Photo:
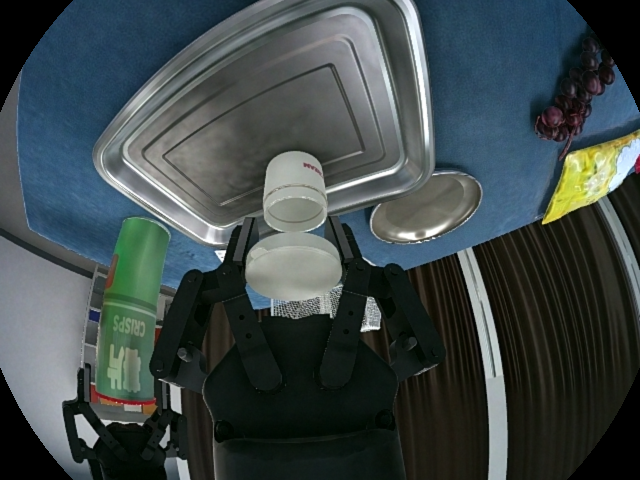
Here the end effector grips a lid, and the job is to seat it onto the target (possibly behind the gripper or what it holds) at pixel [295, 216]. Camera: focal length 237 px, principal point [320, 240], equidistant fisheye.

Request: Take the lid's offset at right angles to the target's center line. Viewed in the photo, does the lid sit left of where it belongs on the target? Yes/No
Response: Yes

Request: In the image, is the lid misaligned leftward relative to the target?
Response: Yes

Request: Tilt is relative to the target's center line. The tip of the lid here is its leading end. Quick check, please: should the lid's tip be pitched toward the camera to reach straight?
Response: Yes

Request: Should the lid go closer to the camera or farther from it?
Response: Farther

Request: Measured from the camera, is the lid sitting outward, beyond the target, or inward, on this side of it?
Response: Inward

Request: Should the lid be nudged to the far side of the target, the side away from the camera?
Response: Yes
